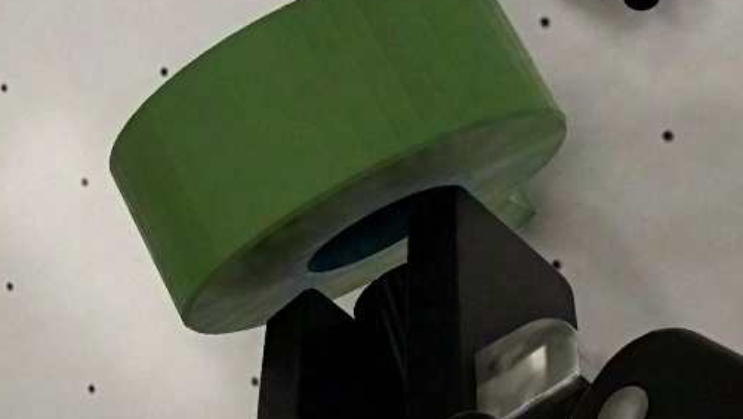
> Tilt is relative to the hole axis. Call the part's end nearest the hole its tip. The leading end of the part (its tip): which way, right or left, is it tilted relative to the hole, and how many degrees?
Right, 7°
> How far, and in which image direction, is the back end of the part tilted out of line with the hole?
7° to the left
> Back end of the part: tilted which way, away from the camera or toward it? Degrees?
Toward the camera, 17°
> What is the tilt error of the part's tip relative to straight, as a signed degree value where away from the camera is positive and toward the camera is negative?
+17°
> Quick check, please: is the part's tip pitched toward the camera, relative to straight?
No
